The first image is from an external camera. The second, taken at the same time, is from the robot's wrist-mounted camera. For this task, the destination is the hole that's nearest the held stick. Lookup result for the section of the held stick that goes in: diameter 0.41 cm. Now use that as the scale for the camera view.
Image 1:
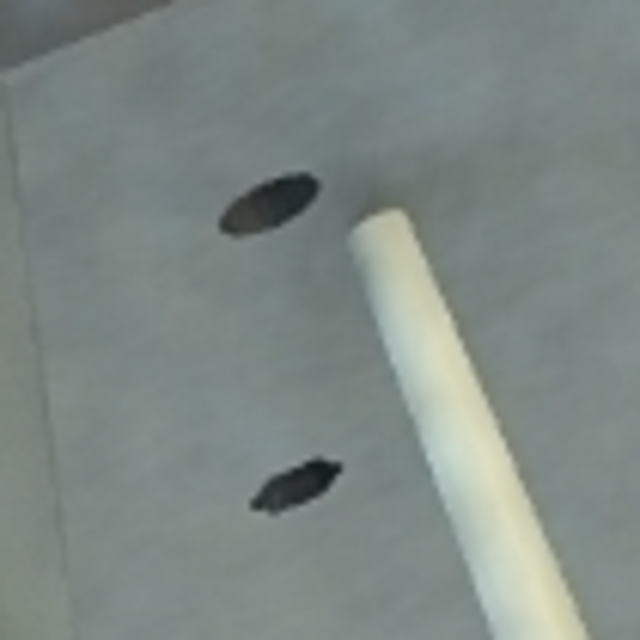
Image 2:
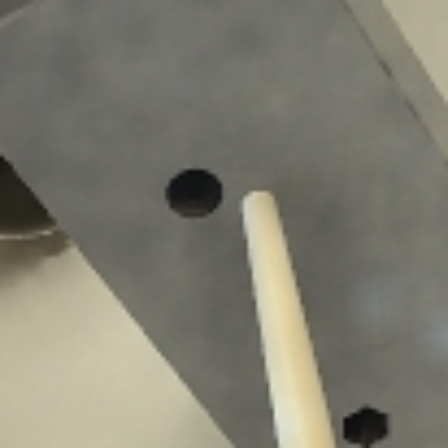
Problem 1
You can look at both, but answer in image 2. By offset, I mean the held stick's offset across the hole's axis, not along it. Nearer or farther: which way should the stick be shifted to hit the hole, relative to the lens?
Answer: Nearer
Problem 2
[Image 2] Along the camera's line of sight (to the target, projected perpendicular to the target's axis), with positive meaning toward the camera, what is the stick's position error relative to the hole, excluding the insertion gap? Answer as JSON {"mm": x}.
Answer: {"mm": -1}
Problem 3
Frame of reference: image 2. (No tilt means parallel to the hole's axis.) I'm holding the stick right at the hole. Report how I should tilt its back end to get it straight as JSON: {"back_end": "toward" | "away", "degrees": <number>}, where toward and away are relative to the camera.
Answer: {"back_end": "toward", "degrees": 8}
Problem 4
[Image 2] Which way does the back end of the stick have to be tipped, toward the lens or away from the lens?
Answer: Toward the lens
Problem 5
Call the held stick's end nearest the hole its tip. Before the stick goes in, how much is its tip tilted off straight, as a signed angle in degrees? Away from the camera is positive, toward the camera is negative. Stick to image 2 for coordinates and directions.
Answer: -8°
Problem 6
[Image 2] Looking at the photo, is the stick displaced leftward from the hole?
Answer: No
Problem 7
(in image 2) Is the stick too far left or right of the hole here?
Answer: right
